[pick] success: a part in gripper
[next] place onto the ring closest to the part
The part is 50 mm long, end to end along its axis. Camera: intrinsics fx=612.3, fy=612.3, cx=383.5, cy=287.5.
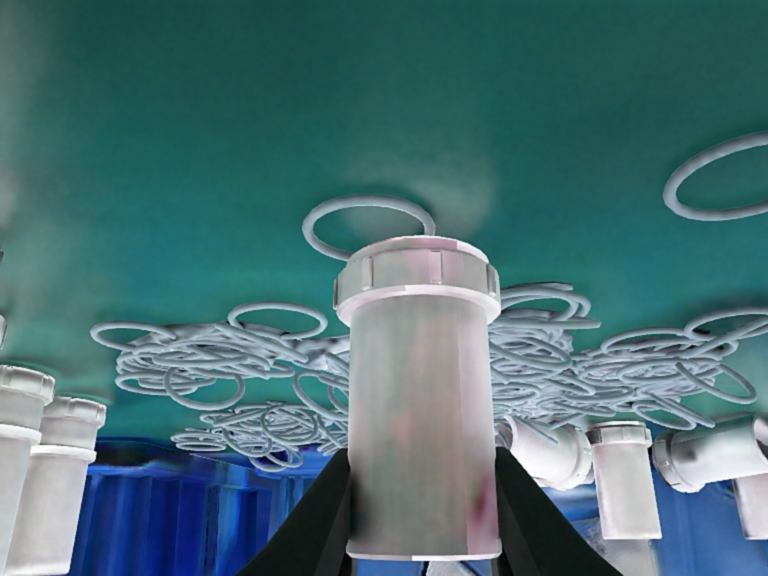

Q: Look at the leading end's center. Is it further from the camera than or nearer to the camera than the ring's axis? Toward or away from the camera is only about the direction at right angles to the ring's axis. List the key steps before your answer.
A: Leading end at (417, 264), ring at (368, 235)
Gap along the axis ≈ 3.3 mm
Pushed straight on, it lands at (416, 248)
Its miss has a component of 13.7 px further from the camera
Scale that way ≈ 2.47 px/mm
Offset = 13.7 / 2.47 = 5.5 mm
So: Further
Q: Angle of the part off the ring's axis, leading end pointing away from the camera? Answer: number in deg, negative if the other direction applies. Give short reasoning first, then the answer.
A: If it were straight, the part would be seen about 65° from end-on
It's seen about 67° from end-on
Its rear end leans 67 - 65 = 2° further from the camera, so its leading end points nearer to the camera
So: -2
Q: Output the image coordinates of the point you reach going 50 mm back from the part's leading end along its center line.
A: (423, 553)
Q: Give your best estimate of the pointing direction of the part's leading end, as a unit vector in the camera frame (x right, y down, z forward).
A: [0.00, -0.94, 0.35]
